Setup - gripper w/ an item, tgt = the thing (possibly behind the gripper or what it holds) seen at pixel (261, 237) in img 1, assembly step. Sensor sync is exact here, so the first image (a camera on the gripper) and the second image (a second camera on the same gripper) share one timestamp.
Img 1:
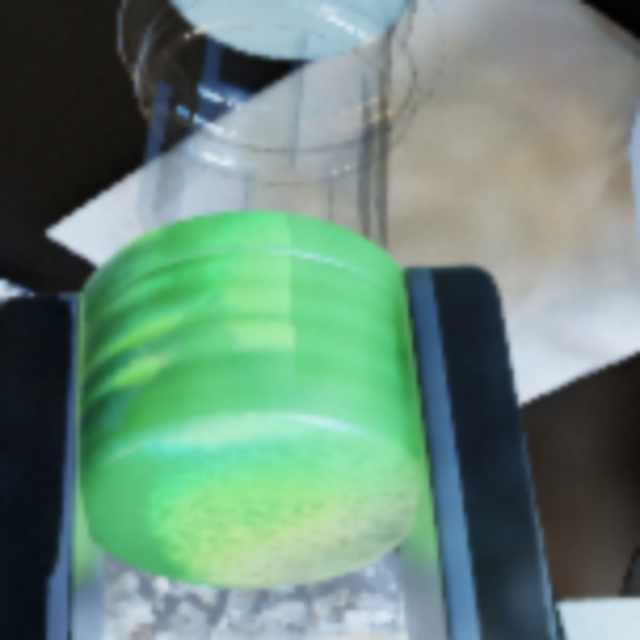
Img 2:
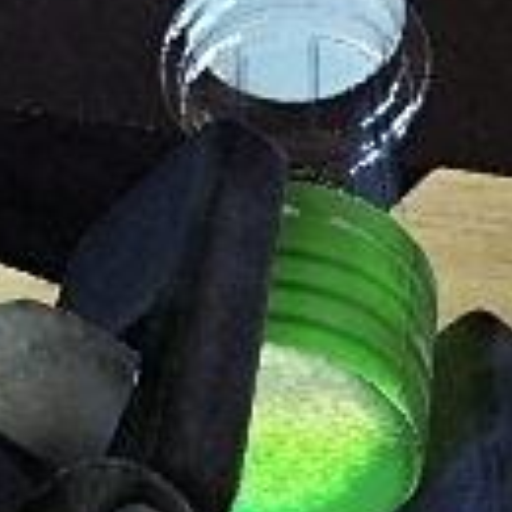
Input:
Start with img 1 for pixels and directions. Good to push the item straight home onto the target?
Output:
No. Tilt the item's tail end 6° left and 7° to the far side, pivoting on its leading end. Shift the item 1 mm to the far side. Then push it straight on.
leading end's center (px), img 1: [247, 317]
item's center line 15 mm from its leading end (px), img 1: [250, 484]
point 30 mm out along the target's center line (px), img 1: [221, 585]
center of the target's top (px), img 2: [298, 208]
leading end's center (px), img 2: [295, 283]
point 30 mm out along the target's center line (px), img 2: [303, 498]
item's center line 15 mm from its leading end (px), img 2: [268, 427]
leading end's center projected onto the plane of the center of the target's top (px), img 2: [294, 216]
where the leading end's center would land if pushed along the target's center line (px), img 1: [256, 230]
